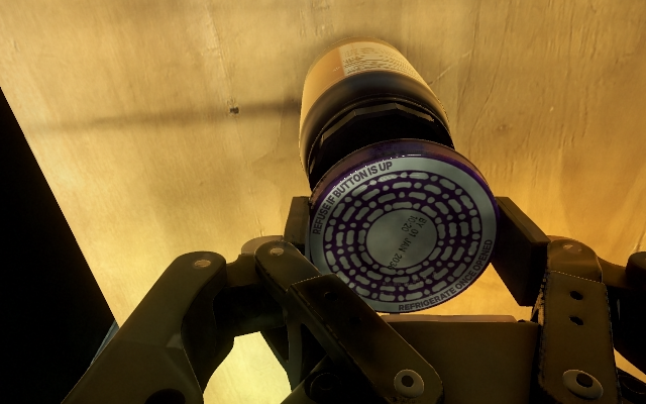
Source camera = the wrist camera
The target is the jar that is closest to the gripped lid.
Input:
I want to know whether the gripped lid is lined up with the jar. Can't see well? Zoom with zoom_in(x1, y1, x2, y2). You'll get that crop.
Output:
zoom_in(180, 20, 500, 340)
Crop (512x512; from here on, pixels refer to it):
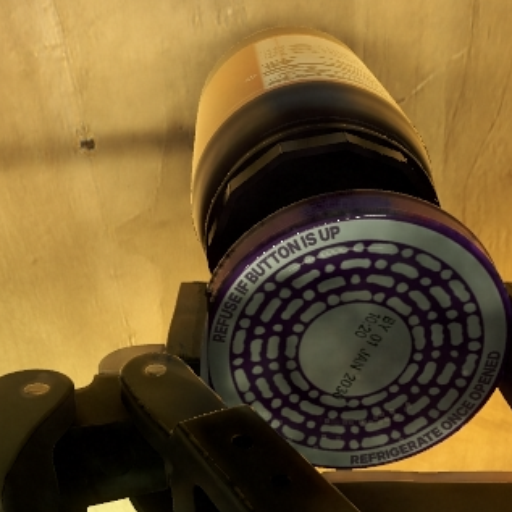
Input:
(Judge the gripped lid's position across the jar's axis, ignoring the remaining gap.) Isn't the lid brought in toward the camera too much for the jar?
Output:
No
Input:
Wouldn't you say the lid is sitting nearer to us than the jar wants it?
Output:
No
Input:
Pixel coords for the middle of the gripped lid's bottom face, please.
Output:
(349, 330)
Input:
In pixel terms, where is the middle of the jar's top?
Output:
(327, 256)
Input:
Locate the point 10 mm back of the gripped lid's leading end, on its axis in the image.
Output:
(356, 356)
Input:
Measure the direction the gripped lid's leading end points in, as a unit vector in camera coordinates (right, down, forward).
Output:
[0.00, -0.49, 0.87]
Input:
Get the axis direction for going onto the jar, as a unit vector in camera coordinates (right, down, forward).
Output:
[-0.01, -0.50, 0.87]
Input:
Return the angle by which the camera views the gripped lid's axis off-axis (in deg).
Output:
33.7°
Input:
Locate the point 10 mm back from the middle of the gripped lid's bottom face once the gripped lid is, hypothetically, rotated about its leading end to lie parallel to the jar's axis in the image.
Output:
(357, 356)
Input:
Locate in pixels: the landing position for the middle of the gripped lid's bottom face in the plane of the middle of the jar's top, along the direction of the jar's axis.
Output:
(332, 272)
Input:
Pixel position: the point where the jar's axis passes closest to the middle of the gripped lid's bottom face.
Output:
(343, 313)
